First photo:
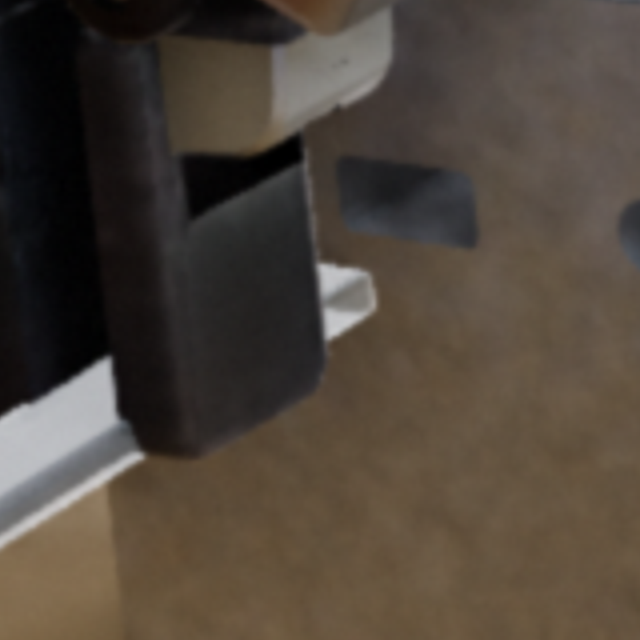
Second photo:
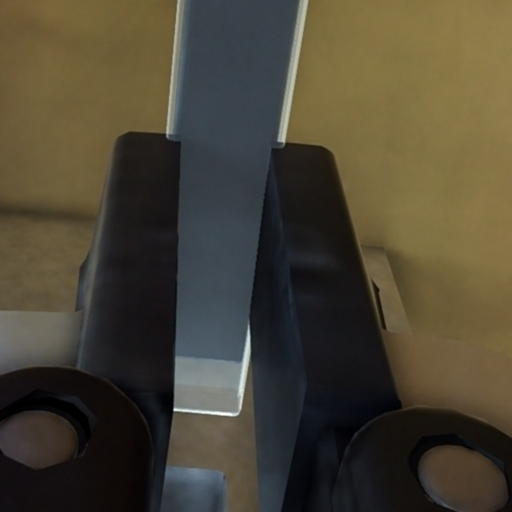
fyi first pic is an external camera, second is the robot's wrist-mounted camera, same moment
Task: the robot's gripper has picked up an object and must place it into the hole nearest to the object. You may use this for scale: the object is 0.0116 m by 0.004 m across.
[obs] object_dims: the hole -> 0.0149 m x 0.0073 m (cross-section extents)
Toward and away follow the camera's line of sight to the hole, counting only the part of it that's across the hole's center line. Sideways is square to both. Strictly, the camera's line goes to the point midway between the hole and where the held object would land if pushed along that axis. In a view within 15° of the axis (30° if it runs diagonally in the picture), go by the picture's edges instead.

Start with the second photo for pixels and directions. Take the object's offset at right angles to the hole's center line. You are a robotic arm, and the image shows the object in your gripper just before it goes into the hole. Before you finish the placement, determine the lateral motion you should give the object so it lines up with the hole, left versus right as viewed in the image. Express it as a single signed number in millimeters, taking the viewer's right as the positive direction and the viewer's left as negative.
-1.6 mm
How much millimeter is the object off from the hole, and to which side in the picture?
1.6 mm to the right
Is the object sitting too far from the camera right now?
Yes
